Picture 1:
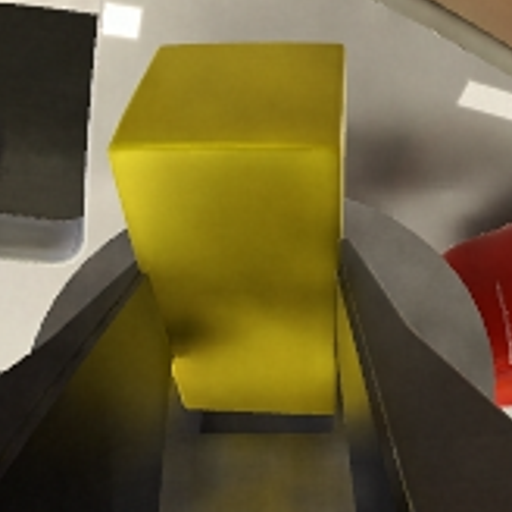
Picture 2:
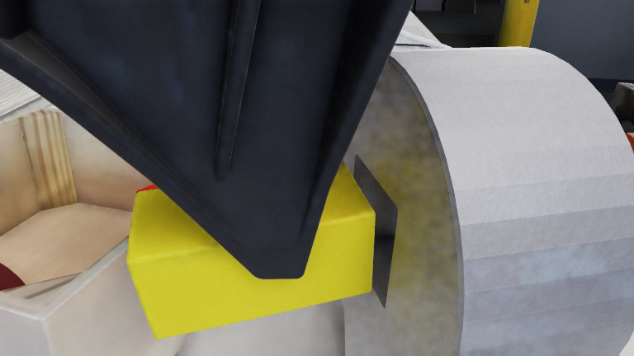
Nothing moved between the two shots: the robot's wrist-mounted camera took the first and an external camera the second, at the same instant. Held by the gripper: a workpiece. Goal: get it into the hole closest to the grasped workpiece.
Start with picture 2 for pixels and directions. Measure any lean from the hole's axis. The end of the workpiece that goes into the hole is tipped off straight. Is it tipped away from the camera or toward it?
toward

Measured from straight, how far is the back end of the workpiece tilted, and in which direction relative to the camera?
2.2°, away from the camera

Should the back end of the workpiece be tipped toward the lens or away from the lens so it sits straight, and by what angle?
Toward the lens, 2.2°

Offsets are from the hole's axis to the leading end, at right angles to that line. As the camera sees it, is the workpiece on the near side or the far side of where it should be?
the far side

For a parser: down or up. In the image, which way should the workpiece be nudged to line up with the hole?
down

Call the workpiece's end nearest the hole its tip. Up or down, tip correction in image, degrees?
Down 4.4°

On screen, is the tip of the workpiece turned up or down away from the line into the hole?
up

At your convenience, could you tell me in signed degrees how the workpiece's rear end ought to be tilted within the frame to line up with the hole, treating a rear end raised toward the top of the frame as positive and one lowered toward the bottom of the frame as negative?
+4.4°
